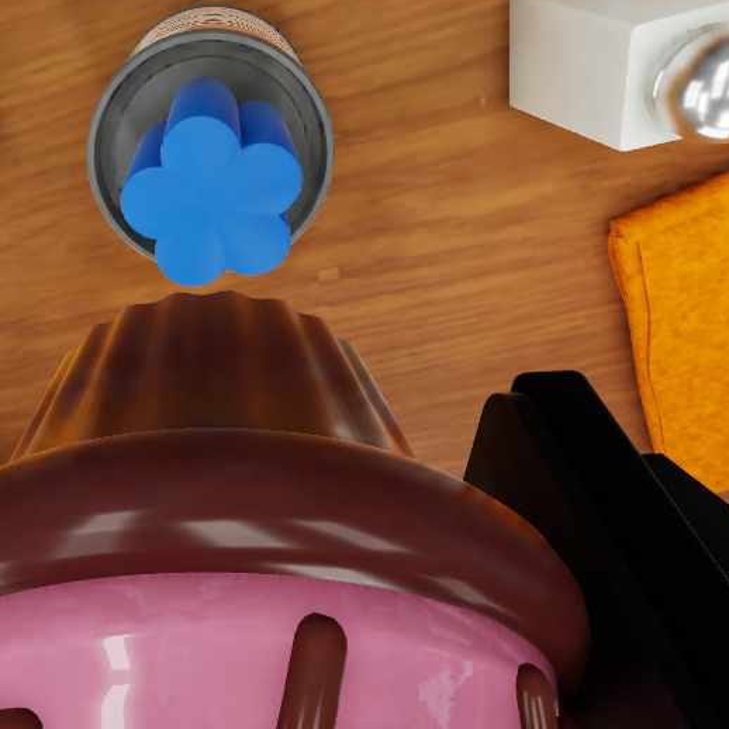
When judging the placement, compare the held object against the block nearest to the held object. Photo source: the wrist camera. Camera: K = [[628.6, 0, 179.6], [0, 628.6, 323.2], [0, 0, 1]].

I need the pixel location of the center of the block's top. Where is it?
[212, 209]
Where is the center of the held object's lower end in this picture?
[211, 403]
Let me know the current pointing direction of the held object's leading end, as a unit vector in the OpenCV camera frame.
[0.03, -0.68, 0.73]
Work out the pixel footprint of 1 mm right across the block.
4.8
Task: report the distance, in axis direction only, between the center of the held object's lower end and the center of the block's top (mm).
70.8 mm
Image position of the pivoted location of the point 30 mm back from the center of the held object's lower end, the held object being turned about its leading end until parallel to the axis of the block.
[205, 691]
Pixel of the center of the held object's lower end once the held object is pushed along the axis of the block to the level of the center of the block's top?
[215, 177]
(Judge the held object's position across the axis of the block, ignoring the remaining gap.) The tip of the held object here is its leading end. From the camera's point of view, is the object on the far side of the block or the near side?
The near side
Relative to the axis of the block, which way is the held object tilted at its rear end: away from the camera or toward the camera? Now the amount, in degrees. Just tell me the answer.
Away, 10 degrees
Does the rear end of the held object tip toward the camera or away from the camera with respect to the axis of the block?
Away
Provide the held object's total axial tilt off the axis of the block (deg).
10 degrees
